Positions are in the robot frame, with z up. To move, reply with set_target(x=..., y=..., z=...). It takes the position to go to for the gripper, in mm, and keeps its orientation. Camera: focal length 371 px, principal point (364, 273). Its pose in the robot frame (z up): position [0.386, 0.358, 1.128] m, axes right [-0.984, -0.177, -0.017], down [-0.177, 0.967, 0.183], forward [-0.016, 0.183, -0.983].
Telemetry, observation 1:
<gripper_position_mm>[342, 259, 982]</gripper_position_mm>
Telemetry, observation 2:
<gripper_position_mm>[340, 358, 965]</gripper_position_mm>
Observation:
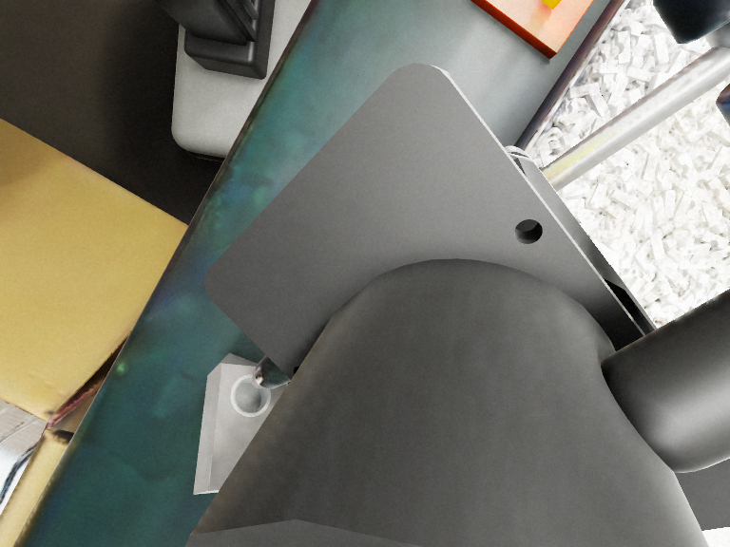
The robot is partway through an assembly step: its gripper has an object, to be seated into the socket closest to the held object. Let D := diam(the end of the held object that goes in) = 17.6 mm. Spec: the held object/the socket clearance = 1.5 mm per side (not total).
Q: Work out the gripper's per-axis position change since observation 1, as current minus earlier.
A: [-2, 99, -17]
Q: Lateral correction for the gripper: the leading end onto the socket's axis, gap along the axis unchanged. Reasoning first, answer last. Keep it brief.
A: Now at [340, 358, 965]
Move by [0, 5, 6]
x: 340 + 0 = 340
y: 358 + 5 = 363
z: 965 + 6 = 971
=> set_target(x=340, y=363, z=971)
